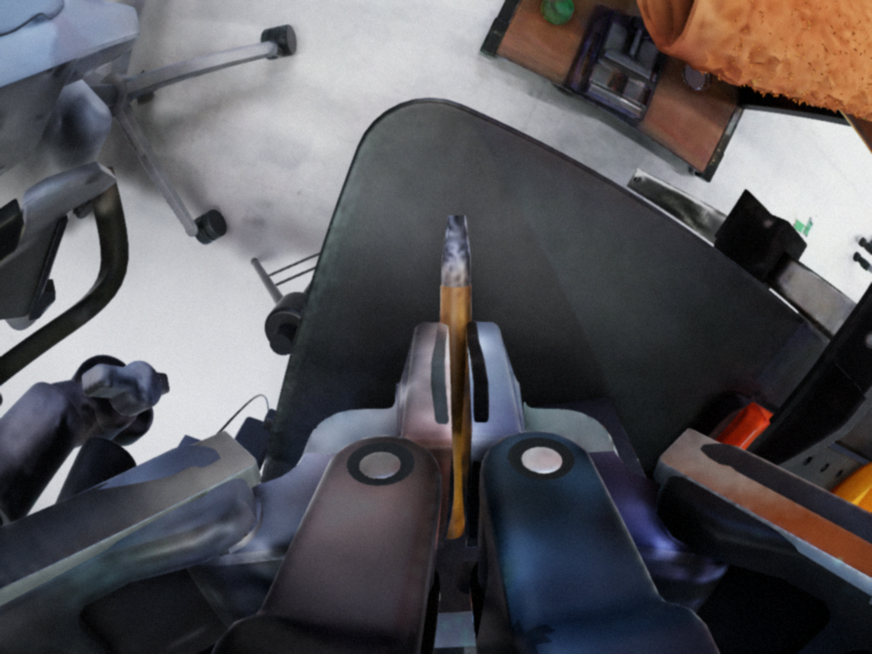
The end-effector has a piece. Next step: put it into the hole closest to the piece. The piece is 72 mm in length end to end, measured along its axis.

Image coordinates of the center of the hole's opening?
(473, 576)
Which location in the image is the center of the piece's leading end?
(451, 532)
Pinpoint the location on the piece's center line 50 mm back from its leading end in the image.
(455, 333)
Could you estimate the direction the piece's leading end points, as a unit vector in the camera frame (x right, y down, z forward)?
[0.00, 0.97, 0.26]
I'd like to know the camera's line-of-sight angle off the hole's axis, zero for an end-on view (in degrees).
28°
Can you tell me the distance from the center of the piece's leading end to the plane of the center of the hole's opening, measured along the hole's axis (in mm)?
9 mm
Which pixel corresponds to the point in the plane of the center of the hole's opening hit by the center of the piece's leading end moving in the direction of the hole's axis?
(455, 552)
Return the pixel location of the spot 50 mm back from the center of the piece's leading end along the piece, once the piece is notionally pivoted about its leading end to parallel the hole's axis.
(416, 362)
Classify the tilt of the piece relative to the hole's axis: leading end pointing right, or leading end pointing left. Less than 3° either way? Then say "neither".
Left
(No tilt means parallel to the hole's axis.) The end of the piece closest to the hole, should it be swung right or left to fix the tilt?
It should be swung right.
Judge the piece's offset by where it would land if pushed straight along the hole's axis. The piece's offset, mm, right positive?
-3 mm
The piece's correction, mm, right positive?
3 mm
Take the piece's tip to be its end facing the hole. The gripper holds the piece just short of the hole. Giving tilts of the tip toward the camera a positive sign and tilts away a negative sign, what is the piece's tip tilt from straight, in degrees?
+12°
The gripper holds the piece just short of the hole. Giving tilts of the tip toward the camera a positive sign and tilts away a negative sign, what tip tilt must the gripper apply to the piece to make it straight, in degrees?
-12°
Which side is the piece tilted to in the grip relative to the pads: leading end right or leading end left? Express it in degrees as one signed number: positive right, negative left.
0
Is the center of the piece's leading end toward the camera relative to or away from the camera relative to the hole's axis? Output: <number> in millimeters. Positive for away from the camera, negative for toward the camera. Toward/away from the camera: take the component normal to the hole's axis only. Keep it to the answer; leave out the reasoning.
8
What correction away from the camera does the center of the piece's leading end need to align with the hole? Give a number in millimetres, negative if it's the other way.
-8
